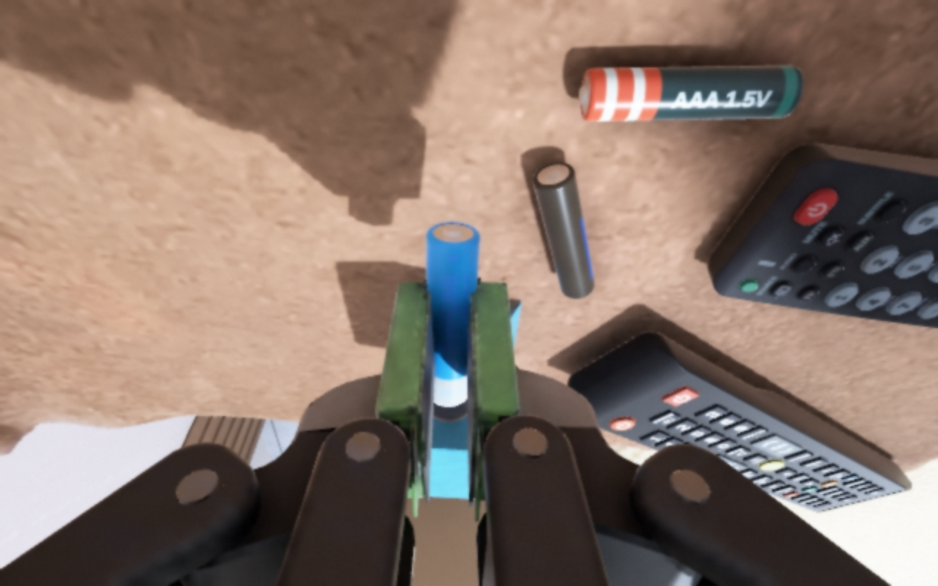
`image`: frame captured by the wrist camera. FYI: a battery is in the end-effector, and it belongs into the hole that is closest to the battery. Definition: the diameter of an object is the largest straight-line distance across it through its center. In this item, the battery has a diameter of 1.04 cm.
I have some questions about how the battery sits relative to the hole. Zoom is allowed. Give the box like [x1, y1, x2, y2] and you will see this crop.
[320, 250, 610, 540]
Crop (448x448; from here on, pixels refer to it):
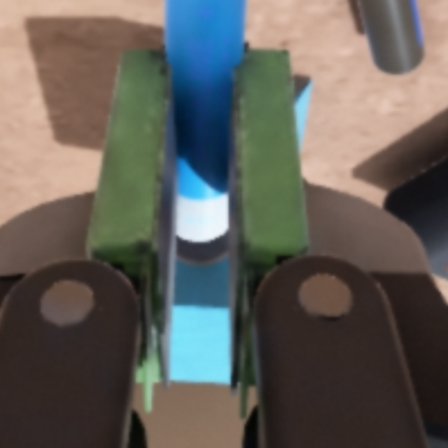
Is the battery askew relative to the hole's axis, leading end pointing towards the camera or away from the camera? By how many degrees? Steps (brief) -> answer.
Leading end at [198, 218]
30 mm back along its center line: [203, 60]
If it were straight, that would be at [197, 98]
The difference has a component of 42.0 px away from the camera
At about 5.85 px/mm, that's 42.0 / 5.85 = 7.2 mm
Its rear end leans asin(7.2 / 30) = 14° that way, so its leading end points towards the camera
Answer: Towards, 14 degrees
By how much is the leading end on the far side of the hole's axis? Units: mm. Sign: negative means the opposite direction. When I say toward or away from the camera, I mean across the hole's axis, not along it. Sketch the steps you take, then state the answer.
Leading end at [198, 218], hole at [200, 225]
Gap along the axis ≈ 18.7 mm
Pushed straight in, it lands at [199, 271]
Its miss has a component of 45.9 px towards the camera
Scale that way ≈ 5.07 px/mm
Offset = 45.9 / 5.07 = 9.1 mm
Answer: -9.1
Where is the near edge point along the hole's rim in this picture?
[200, 261]
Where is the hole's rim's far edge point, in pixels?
[200, 192]
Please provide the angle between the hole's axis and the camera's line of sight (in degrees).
29 degrees
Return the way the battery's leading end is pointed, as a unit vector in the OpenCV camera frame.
[-0.05, 0.82, 0.57]
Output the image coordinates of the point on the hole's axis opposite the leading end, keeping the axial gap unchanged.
[200, 169]
